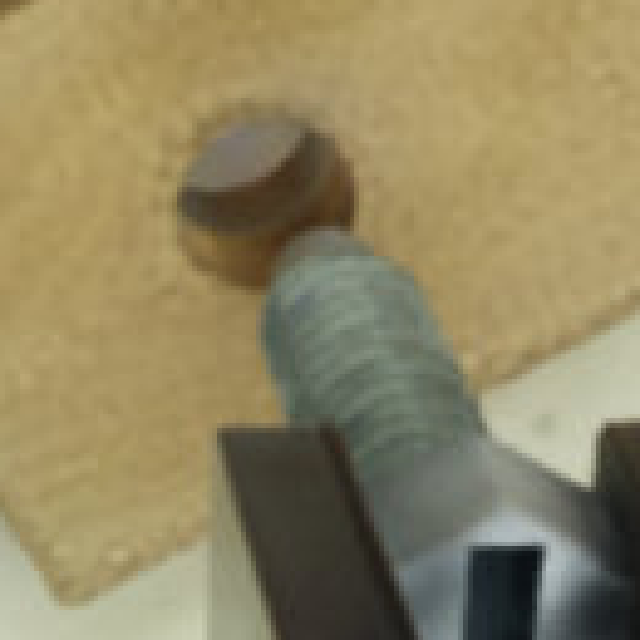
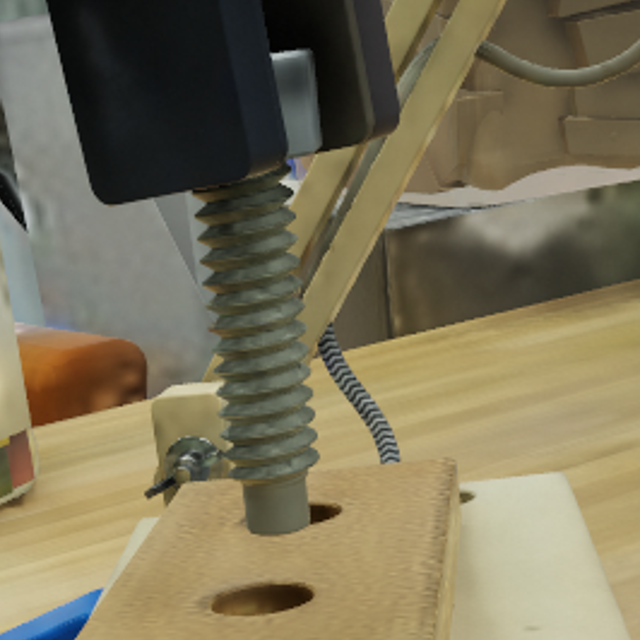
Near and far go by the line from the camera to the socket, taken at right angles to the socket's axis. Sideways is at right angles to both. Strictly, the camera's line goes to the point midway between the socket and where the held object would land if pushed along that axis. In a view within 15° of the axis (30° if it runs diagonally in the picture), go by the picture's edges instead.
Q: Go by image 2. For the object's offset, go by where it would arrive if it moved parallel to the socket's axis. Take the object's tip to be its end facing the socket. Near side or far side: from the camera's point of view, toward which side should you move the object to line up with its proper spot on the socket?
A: Near side

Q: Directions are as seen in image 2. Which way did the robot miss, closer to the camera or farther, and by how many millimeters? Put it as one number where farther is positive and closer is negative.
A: +1 mm

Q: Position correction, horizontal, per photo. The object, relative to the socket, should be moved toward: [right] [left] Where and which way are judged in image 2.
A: Left

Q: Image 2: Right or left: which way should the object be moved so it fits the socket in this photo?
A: left
